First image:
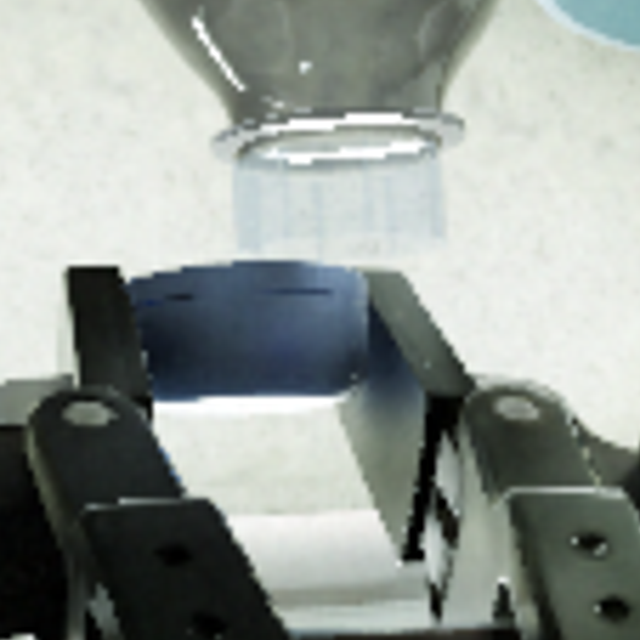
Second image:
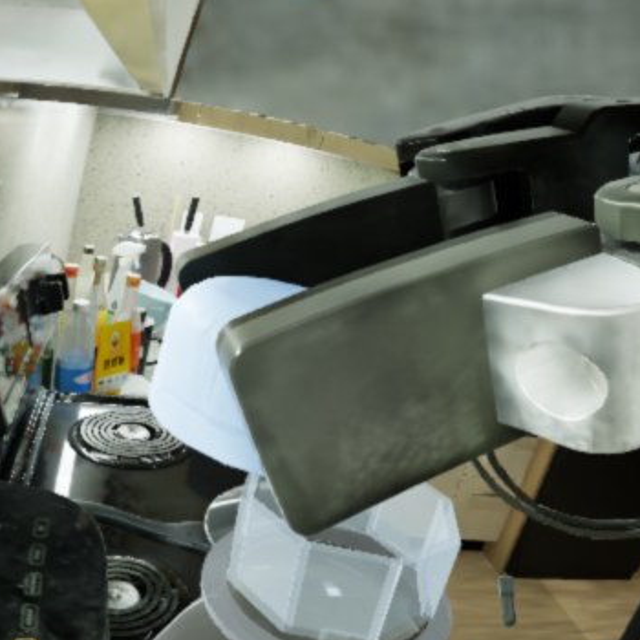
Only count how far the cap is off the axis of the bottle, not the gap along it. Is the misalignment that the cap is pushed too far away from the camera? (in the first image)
Yes
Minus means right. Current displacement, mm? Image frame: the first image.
13.3 mm
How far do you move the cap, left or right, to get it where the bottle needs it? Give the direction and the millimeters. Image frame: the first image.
13.3 mm right
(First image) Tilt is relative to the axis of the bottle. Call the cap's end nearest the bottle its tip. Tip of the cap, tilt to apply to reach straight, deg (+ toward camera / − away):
4.1°
